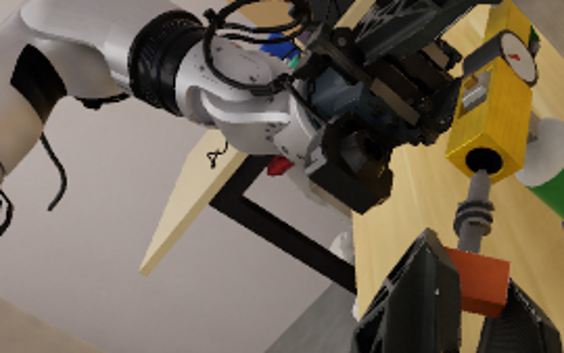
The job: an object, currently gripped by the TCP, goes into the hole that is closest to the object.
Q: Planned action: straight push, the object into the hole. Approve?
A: Yes. It's lined up and straight, so slide it straight in.

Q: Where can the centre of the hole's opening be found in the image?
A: (483, 162)

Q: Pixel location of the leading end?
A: (482, 171)

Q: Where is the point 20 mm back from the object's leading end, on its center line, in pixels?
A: (474, 217)

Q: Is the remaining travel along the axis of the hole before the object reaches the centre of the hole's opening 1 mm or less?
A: No

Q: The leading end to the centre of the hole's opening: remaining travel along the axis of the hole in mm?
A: 6.1 mm

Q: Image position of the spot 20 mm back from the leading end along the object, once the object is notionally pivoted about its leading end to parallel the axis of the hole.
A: (474, 216)

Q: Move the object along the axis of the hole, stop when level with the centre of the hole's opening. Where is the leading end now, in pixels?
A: (485, 158)

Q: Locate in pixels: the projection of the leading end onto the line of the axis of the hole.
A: (481, 175)

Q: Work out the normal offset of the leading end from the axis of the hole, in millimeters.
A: 1.9
